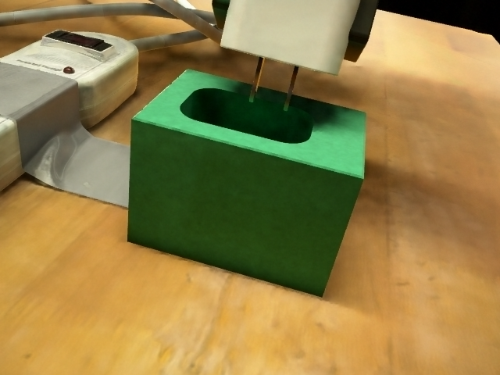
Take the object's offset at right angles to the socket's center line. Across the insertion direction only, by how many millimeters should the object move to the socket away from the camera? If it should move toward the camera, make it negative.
-5.8 mm

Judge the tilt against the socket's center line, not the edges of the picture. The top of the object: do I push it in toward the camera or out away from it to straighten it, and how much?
In toward the camera, 16 degrees

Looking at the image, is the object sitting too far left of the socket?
No

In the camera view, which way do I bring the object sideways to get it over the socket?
To the left

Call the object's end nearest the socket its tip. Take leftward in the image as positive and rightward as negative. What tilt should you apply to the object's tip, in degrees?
-3°
